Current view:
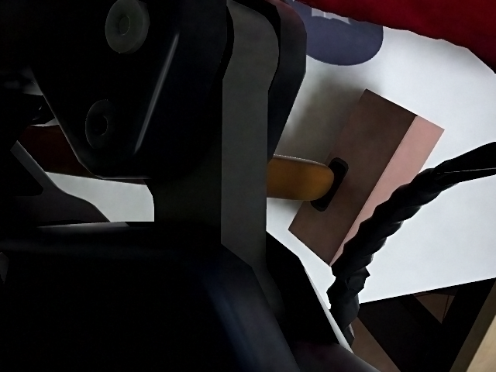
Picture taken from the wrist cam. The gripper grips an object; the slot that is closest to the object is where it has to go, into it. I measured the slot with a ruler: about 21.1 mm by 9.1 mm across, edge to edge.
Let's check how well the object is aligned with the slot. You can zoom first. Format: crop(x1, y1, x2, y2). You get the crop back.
crop(240, 130, 390, 280)
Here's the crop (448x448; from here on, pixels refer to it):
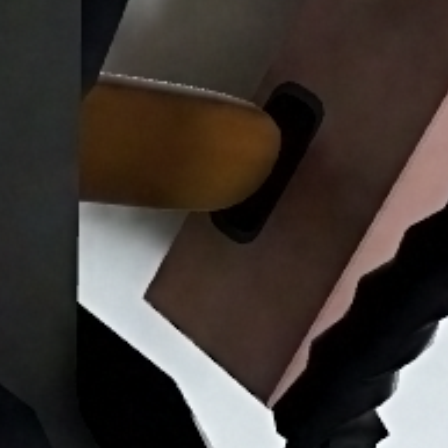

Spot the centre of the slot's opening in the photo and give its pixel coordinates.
(265, 162)

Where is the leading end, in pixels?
(264, 162)

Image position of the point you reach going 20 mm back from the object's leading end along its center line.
(174, 148)

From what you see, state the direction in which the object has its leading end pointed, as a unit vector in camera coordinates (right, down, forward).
[0.71, 0.09, 0.69]

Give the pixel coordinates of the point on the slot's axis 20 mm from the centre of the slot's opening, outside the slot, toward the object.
(178, 137)

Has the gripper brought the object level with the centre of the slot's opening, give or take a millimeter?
yes

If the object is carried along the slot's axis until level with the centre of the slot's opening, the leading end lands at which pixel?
(264, 162)

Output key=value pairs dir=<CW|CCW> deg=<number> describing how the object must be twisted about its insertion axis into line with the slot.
dir=CCW deg=5

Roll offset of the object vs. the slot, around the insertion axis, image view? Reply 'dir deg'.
cw 5

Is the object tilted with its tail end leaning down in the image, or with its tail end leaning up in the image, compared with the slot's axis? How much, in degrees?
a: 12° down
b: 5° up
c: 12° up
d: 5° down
d

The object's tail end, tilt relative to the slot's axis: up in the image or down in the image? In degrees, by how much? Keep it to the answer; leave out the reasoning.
5° down

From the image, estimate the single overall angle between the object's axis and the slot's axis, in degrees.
5
